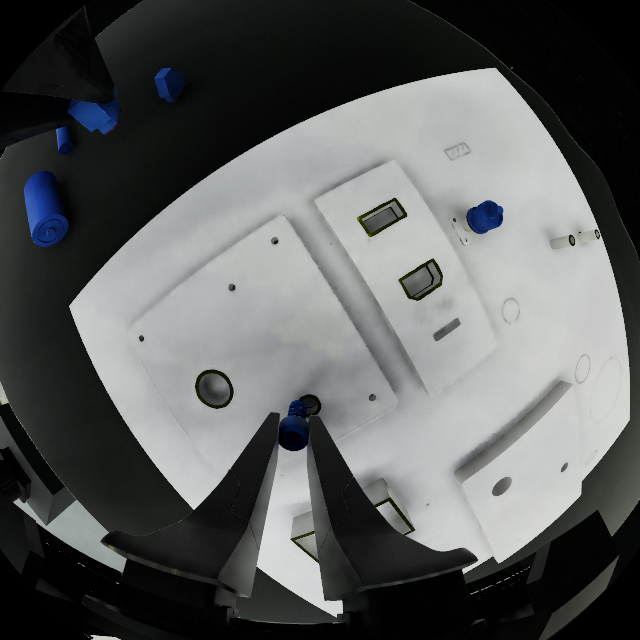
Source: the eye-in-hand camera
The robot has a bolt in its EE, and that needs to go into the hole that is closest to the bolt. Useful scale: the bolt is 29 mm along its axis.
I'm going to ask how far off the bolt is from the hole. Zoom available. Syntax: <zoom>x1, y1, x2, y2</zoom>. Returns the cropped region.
<zoom>260, 350, 360, 450</zoom>
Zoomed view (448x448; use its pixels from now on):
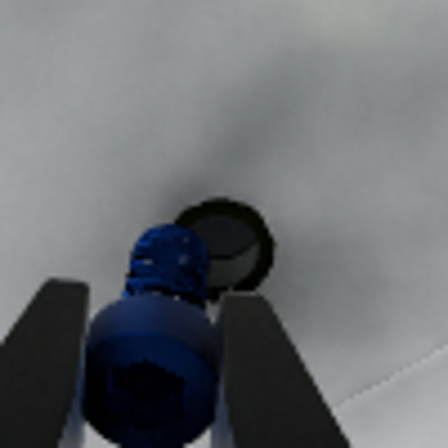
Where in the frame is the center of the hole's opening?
(218, 252)
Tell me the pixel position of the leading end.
(171, 256)
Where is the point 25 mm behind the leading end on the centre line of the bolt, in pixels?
(150, 376)
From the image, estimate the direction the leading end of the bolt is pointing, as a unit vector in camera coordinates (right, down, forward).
[0.00, -0.13, 0.99]
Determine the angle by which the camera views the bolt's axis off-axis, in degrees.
26°
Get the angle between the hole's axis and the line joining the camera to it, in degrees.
22°
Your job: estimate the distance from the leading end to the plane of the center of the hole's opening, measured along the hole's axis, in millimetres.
4 mm
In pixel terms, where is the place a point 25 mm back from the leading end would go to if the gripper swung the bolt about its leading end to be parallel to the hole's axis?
(150, 361)
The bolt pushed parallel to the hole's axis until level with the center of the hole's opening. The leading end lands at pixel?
(174, 241)
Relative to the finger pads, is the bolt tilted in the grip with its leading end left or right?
right
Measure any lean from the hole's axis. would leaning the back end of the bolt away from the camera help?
no
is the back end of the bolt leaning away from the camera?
yes
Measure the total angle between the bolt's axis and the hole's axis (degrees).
4°
